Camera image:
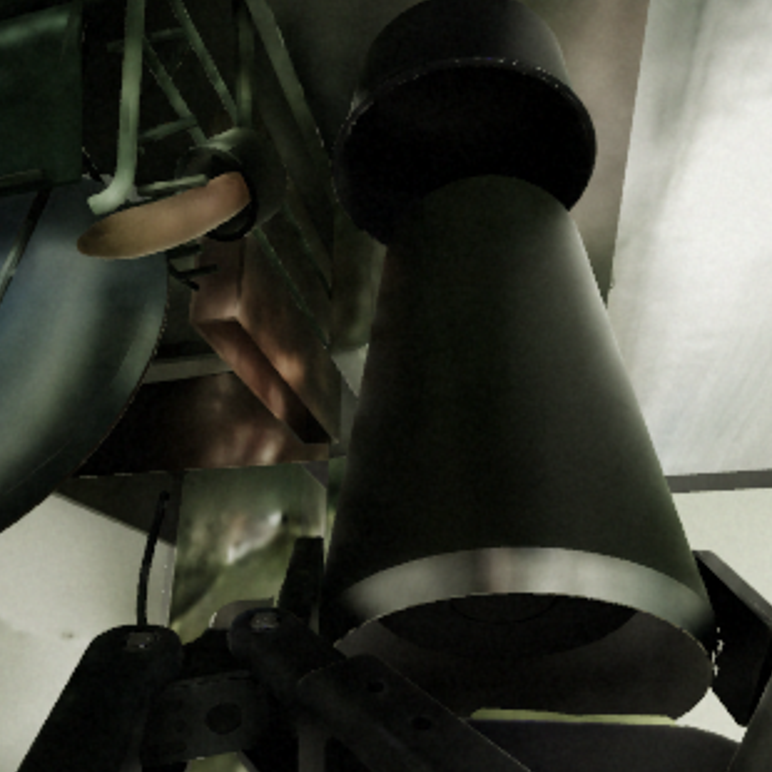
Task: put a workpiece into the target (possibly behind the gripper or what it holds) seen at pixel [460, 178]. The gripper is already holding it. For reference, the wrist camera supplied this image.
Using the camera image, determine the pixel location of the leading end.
(481, 274)

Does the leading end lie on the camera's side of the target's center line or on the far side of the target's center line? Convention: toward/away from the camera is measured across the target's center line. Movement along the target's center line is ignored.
Far side

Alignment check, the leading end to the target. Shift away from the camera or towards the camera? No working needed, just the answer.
Towards

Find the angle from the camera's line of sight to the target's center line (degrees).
47

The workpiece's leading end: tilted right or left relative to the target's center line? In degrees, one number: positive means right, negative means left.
-1

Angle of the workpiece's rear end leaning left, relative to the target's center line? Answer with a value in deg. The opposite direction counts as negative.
-1

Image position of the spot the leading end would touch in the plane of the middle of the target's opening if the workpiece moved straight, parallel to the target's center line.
(479, 232)

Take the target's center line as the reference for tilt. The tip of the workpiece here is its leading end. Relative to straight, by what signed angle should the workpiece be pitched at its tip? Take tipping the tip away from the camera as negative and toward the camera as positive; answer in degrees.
+23°

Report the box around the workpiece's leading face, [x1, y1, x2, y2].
[383, 175, 582, 353]

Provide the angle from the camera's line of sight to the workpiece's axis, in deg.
31

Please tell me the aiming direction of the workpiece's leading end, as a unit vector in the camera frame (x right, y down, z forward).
[0.06, -0.77, 0.64]

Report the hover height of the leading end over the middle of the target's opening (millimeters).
18.0
